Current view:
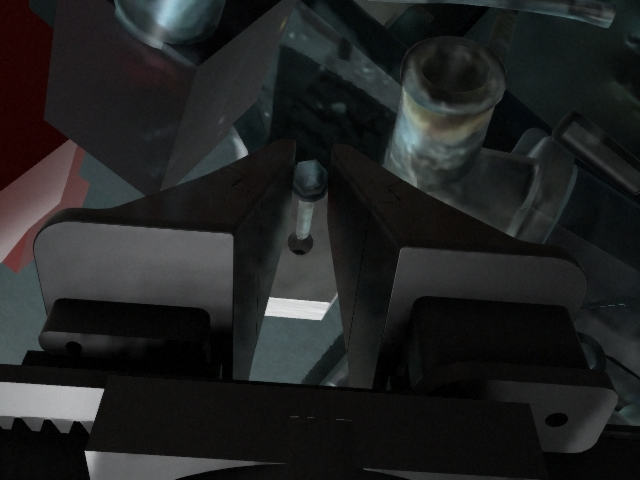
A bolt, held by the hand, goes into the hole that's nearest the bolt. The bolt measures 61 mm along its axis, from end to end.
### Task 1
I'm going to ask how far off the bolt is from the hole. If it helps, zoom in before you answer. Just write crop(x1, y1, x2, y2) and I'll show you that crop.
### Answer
crop(250, 190, 350, 290)
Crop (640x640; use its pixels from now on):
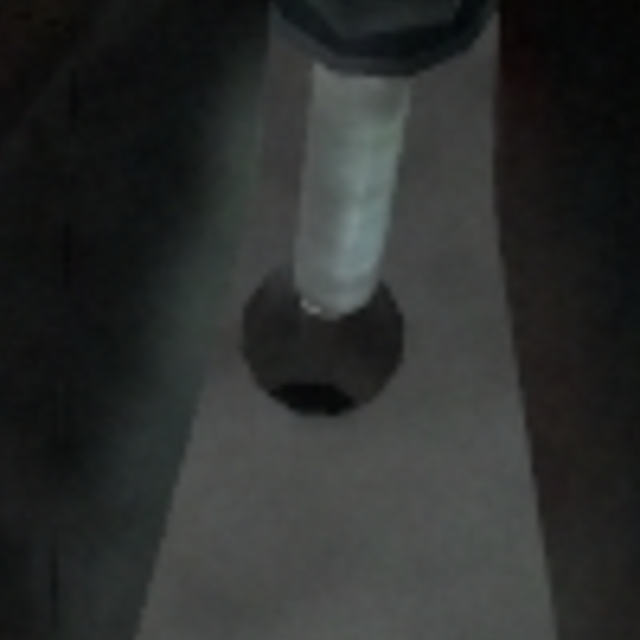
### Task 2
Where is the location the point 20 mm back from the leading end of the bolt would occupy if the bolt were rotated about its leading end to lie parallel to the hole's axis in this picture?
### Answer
(349, 177)
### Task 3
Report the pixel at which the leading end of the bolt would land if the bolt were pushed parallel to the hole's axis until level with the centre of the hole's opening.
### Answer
(331, 305)
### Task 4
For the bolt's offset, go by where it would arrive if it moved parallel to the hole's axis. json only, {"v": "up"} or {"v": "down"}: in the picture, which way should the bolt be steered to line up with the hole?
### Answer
{"v": "down"}
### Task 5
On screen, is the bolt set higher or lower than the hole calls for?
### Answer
higher
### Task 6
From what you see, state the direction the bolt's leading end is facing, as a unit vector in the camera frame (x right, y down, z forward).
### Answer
[-0.05, 0.23, 0.97]
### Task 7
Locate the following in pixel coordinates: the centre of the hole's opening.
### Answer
(322, 335)
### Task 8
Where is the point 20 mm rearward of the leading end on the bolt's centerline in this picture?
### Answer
(349, 174)
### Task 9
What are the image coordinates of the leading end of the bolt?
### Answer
(335, 276)
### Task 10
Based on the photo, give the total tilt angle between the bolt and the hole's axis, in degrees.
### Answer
0°
